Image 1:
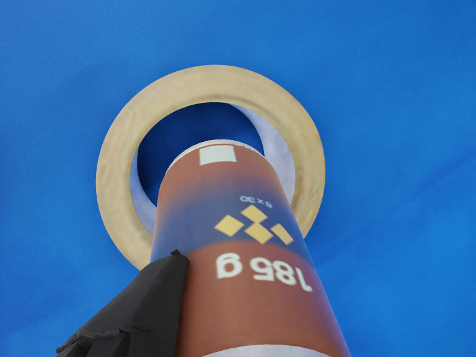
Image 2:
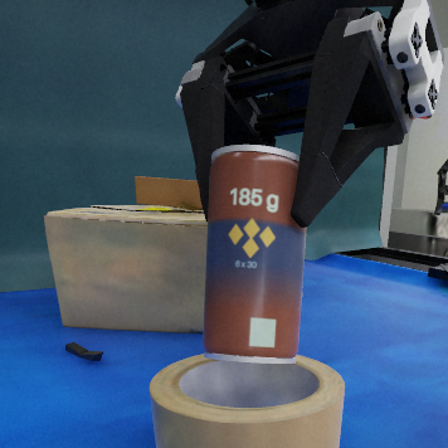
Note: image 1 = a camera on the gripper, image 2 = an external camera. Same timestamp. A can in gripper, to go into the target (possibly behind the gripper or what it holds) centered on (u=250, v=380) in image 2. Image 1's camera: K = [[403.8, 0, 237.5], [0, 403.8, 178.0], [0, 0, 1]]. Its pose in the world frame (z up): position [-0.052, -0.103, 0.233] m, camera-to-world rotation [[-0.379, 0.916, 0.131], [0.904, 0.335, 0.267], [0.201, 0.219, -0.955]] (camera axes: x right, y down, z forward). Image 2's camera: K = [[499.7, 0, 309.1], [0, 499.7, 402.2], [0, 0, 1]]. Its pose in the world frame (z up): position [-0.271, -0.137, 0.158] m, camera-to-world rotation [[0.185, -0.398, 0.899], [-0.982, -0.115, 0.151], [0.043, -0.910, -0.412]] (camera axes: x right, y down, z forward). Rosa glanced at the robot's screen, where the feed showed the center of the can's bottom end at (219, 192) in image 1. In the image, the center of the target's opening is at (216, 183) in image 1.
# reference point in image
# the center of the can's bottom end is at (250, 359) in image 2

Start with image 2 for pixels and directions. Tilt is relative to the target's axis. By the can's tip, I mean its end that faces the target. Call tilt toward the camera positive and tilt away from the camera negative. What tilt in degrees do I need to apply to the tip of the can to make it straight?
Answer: -16.2°
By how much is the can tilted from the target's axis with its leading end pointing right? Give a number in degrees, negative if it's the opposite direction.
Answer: -3.4
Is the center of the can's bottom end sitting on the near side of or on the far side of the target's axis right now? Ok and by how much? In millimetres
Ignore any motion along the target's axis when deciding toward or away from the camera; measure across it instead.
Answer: Far side, 1.2 mm
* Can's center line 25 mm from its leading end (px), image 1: (224, 225)
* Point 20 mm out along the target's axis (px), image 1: (223, 194)
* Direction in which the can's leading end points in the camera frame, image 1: [-0.11, -0.48, 0.87]
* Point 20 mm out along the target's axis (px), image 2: (250, 346)
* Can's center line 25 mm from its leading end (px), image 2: (252, 313)
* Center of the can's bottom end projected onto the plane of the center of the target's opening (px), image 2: (250, 379)
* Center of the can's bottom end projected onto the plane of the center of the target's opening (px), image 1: (215, 186)
